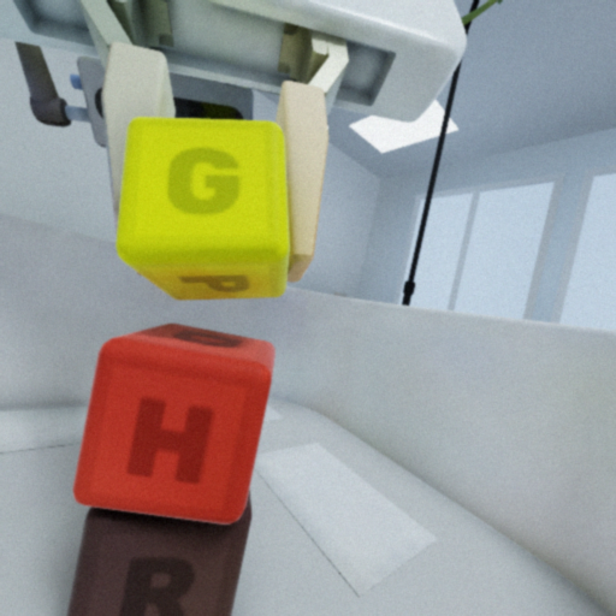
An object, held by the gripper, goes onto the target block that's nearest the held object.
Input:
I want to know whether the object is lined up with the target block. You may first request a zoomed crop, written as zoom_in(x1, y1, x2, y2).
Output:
zoom_in(60, 100, 380, 420)
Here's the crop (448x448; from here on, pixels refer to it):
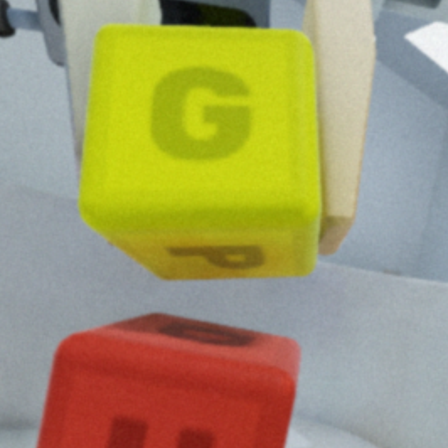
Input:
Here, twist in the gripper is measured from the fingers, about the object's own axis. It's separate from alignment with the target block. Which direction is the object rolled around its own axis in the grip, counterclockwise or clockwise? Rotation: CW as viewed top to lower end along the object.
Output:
clockwise
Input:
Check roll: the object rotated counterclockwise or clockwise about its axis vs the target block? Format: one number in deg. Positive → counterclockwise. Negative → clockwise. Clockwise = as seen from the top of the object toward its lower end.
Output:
0
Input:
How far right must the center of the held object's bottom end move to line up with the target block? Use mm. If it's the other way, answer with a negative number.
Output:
0.2
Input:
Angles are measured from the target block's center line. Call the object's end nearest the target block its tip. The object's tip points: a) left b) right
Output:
b
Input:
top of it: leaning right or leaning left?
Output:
left
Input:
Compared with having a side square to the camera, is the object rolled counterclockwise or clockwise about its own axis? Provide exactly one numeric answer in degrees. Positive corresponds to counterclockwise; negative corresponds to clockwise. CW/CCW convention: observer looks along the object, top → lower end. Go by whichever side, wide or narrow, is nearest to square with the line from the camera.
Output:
-11
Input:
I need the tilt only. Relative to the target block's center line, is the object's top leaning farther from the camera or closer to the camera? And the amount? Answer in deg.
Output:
farther, 19°
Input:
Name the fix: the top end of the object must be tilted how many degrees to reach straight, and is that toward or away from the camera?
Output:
19 degrees toward the camera
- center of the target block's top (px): (208, 335)
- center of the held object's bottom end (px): (222, 258)
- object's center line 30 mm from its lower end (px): (224, 111)
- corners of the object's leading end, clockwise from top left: (73, 224), (318, 220), (313, 279), (158, 284)
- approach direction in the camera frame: [-0.20, 0.98, 0.03]
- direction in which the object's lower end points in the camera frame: [0.06, 0.97, -0.22]
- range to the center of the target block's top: 7.8 cm
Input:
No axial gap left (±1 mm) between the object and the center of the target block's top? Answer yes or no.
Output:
no
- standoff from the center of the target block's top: 13.9 mm
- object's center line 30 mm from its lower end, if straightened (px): (256, 91)
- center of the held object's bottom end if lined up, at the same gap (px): (223, 258)
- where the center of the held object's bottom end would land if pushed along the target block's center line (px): (207, 335)
